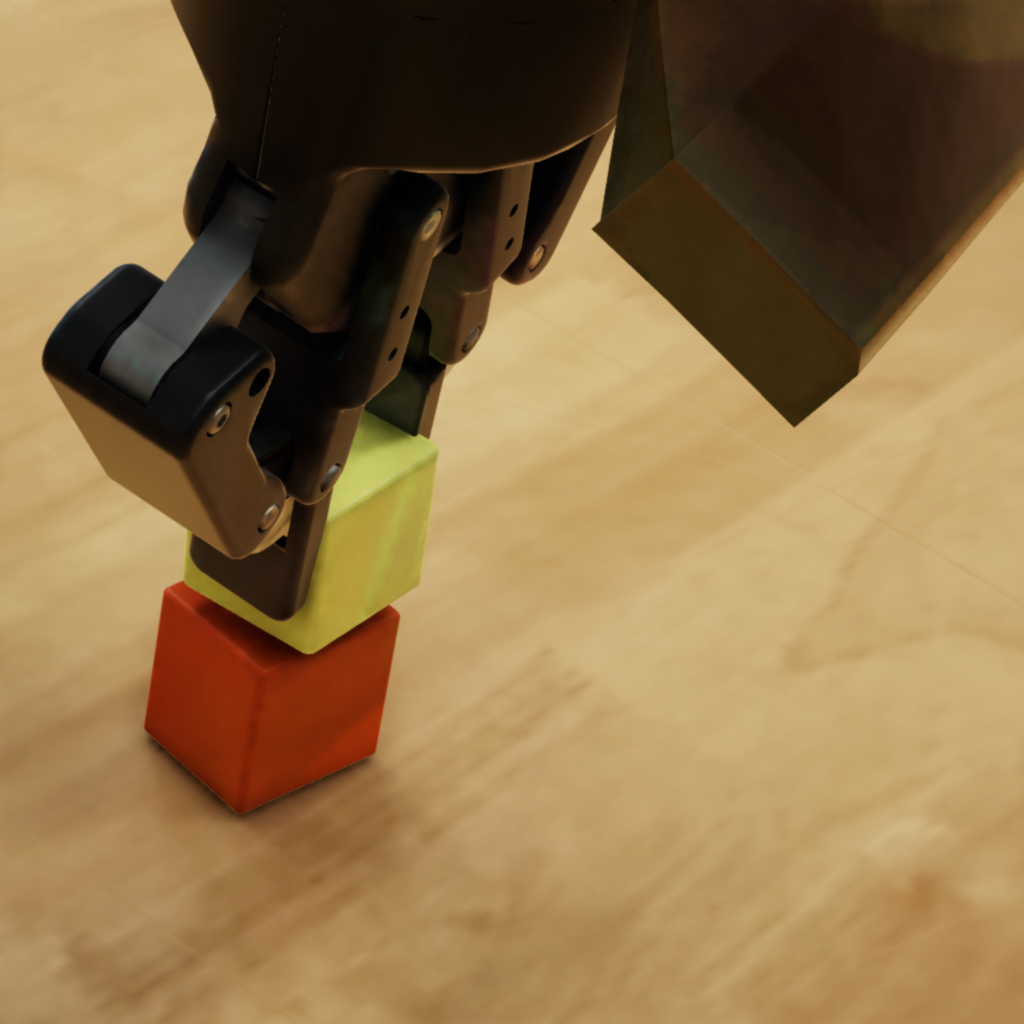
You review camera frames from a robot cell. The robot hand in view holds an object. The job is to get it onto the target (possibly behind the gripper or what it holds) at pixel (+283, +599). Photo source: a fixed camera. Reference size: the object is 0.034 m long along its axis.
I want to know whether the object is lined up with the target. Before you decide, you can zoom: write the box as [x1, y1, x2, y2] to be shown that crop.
[0, 350, 540, 890]
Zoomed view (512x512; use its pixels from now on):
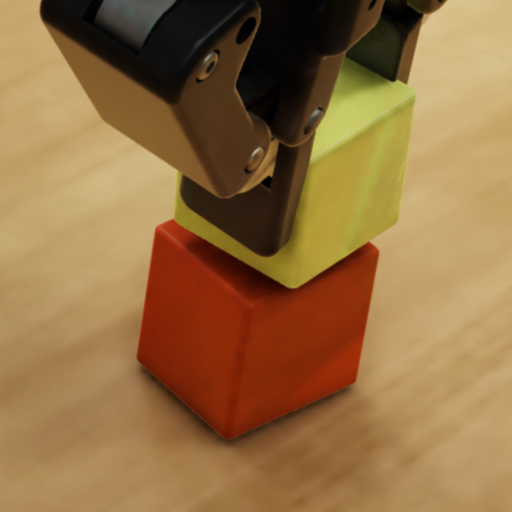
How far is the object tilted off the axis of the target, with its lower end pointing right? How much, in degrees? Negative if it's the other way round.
+3
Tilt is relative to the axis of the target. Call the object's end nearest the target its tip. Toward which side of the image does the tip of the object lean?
Right
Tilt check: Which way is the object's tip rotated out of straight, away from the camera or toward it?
The tip is rotated 10° away from the camera.
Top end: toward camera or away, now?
toward
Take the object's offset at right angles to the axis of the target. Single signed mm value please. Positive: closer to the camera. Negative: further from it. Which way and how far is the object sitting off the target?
0.7
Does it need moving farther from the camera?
Yes.
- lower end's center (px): [286, 220]
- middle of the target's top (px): [268, 236]
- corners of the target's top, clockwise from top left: [152, 222], [287, 169], [384, 250], [248, 307]
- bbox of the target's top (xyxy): [152, 169, 384, 307]
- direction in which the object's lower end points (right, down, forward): [-0.11, 0.69, 0.72]
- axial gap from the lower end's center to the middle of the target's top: 5.0 mm
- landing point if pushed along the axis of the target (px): [283, 241]
